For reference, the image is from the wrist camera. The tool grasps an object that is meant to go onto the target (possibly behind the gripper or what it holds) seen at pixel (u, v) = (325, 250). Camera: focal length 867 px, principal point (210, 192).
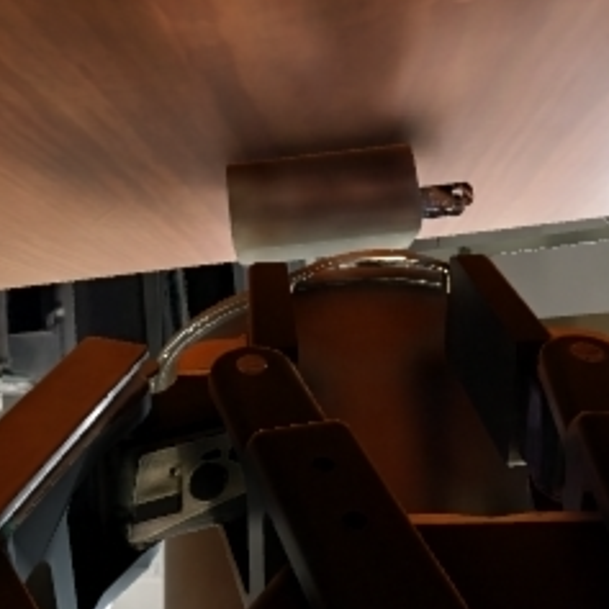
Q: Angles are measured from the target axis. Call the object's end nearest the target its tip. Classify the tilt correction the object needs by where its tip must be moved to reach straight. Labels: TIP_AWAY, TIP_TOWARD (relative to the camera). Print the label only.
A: TIP_TOWARD
